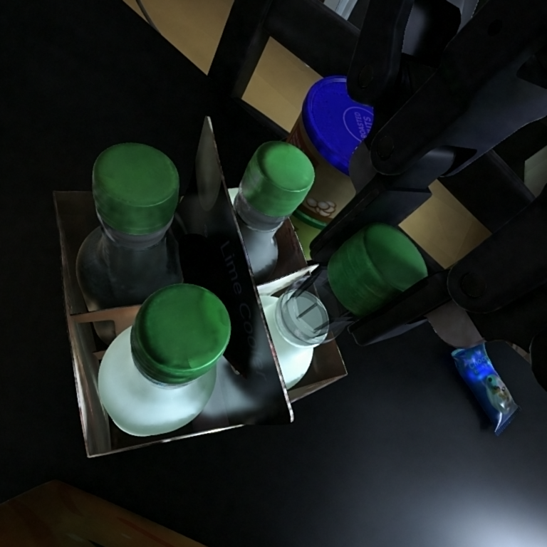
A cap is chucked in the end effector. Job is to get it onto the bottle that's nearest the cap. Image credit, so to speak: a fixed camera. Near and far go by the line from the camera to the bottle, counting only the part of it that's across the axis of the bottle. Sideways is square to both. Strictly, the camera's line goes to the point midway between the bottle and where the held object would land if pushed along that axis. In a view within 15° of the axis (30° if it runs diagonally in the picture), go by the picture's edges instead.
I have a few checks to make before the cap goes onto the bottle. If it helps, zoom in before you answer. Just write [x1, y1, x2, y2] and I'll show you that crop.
[270, 220, 420, 370]
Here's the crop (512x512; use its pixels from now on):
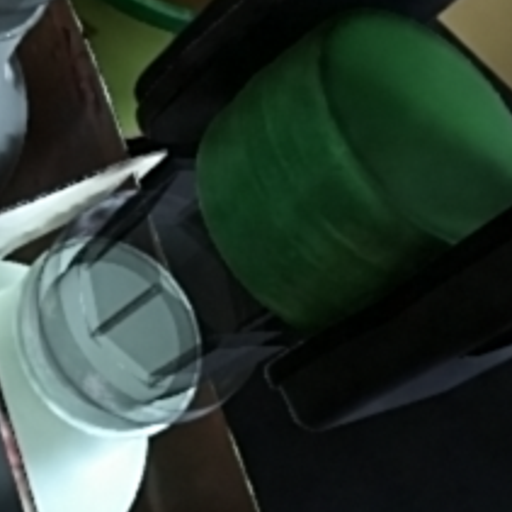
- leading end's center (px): (301,222)
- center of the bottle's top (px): (229,249)
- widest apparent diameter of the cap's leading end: 275 px
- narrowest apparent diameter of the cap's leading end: 169 px
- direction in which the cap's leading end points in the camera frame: [-0.45, 0.51, 0.73]
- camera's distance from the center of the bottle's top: 11.8 cm
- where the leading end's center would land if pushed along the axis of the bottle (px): (264,247)
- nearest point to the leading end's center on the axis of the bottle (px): (265,224)

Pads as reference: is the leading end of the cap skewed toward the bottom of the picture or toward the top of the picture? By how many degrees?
down, 1°

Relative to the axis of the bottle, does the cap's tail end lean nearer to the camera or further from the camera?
further

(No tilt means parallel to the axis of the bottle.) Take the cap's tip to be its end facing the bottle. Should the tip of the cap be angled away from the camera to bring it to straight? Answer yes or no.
yes

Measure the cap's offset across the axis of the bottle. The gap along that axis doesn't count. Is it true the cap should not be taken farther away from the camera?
Yes

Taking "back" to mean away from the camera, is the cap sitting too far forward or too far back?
too far back

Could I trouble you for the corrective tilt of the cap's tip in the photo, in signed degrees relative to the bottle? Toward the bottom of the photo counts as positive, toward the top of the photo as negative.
-3°
